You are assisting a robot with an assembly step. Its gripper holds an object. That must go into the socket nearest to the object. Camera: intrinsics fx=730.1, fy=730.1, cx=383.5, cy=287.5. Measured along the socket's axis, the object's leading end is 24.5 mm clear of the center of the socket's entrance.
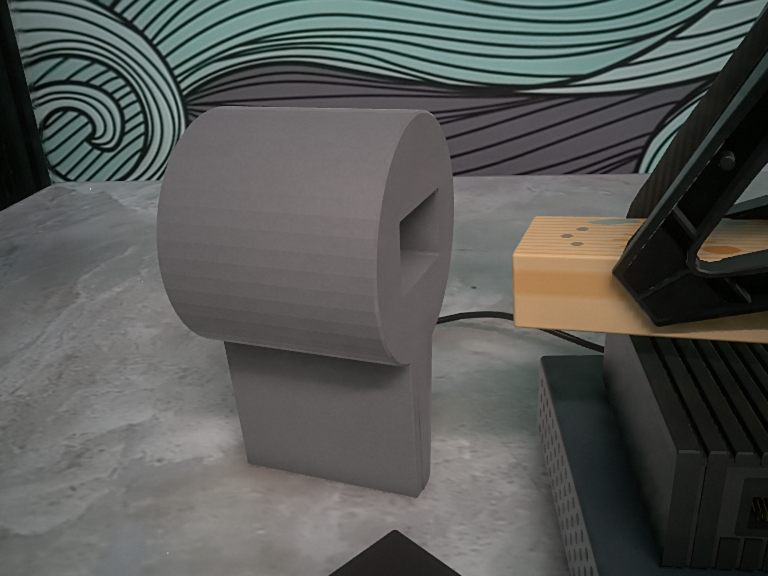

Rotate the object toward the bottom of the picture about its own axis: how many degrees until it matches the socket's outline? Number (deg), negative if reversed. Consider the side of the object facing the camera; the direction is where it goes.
1

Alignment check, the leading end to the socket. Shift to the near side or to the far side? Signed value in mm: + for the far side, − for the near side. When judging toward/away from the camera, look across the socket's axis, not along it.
-1.2

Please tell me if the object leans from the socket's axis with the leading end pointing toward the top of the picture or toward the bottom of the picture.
Down

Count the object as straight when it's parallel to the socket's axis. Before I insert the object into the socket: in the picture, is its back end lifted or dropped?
Lifted

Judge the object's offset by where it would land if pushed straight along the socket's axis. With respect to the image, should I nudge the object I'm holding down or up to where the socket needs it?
up

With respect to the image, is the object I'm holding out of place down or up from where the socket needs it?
down

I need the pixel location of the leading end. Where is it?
(524, 268)

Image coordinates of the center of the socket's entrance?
(421, 240)

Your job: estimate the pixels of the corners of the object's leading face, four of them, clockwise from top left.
(534, 215), (535, 281), (513, 328), (511, 253)

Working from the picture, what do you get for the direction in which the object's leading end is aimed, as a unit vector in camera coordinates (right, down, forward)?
[-0.93, -0.05, 0.35]

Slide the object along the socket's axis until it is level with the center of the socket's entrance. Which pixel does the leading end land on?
(420, 259)
